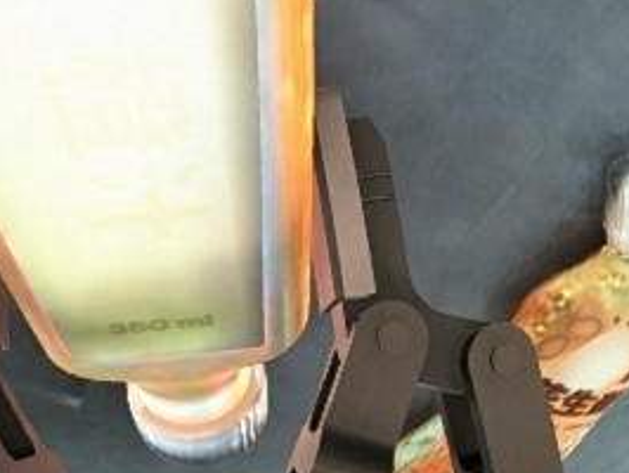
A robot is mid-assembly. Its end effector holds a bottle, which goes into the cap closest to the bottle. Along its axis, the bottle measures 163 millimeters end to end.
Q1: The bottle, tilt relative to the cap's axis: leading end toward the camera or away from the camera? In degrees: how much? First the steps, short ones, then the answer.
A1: Leading end at (192, 371)
50 mm back along its center line: (165, 268)
If it were straight, that would be at (165, 235)
The difference has a component of 28.7 px toward the camera
At about 2.76 px/mm, that's 28.7 / 2.76 = 10.4 mm
Its back end leans asin(10.4 / 50) = 12° that way, so its leading end points away from the camera
So: away, 12°

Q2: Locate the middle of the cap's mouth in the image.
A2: (195, 380)

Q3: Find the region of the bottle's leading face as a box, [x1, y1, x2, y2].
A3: [135, 322, 250, 424]

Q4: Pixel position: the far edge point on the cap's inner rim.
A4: (186, 334)

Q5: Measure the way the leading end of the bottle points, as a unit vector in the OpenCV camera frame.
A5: [0.13, 0.65, 0.75]

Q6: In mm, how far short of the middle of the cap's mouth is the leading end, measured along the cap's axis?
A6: 4.3 mm

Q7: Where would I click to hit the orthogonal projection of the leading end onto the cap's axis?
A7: (193, 371)
